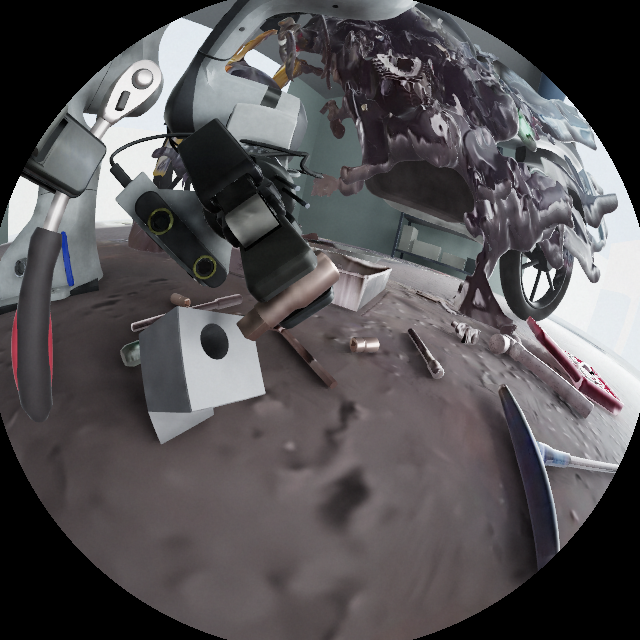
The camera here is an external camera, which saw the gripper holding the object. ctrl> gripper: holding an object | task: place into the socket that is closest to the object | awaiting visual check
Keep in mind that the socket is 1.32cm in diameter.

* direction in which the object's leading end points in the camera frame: [-0.77, 0.63, -0.03]
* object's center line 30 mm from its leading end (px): (318, 271)
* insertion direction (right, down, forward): [-0.88, 0.28, 0.38]
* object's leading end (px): (244, 333)
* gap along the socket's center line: 0.0149 m
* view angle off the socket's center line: 41°
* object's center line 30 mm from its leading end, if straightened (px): (331, 302)
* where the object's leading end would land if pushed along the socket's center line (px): (215, 343)

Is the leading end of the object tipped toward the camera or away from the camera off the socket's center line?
toward

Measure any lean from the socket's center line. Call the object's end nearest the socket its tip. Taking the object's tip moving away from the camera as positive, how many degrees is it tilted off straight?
-26°
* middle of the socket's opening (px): (215, 341)
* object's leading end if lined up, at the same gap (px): (244, 330)
